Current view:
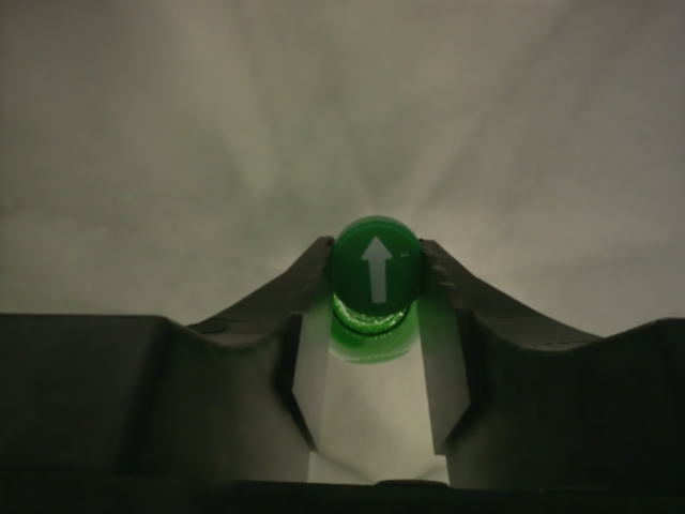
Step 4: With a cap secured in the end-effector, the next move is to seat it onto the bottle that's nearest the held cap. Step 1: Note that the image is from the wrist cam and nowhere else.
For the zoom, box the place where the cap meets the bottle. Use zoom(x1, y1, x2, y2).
zoom(250, 130, 470, 350)
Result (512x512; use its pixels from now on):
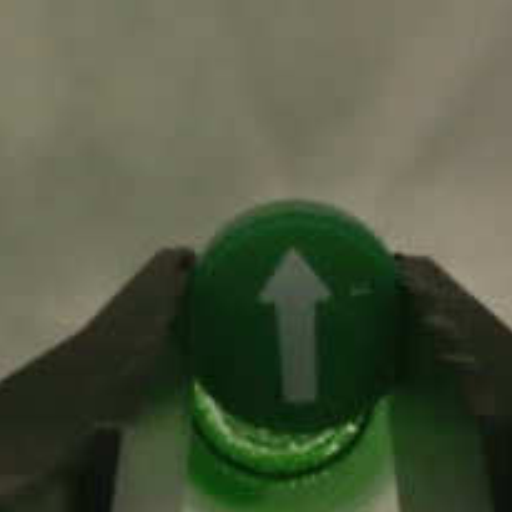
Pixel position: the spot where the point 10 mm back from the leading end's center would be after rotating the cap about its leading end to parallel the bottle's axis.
[296, 296]
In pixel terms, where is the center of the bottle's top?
[280, 374]
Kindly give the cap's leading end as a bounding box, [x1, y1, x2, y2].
[185, 199, 403, 411]
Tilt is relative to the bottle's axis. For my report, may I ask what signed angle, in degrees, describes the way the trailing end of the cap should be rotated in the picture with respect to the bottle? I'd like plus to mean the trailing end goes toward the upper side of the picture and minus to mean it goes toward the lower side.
+20°
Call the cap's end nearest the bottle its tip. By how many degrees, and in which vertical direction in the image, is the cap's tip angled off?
20° up
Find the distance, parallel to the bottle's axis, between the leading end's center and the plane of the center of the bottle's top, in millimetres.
Can't tell exactly when looking along the axis: roughly 0 to 13 mm. A look from the side would settle it.
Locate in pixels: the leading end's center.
[294, 307]
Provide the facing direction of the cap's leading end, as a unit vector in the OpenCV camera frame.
[0.05, -0.20, 0.98]
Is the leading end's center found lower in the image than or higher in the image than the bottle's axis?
higher
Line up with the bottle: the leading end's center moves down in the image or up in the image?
down
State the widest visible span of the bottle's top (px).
173 px
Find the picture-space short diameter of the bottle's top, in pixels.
169 px
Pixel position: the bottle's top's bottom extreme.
[280, 462]
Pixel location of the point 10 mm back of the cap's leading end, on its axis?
[296, 323]
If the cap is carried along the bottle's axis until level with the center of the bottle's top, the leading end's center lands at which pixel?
[292, 315]
